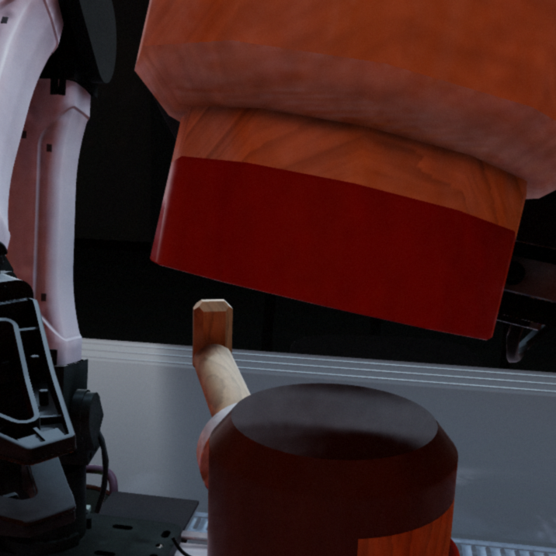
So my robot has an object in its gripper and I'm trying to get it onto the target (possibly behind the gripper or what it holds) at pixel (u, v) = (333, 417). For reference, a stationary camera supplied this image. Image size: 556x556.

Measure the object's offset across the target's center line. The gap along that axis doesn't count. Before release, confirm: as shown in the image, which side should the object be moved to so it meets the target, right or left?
Right

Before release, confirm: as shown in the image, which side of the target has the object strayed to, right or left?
Left

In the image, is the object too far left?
Yes

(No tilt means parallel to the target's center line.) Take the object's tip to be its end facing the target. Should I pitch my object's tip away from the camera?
Yes.

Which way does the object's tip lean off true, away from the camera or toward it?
Toward

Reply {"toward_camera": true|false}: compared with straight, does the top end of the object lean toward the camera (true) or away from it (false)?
{"toward_camera": false}

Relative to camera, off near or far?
Near

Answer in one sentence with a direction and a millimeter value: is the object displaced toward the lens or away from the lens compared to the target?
It is displaced 11.9 mm toward the lens.

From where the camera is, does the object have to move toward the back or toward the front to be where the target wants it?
back

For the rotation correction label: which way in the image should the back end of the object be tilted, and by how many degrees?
Left, 10°

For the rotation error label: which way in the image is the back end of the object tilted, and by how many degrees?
Right, 10°
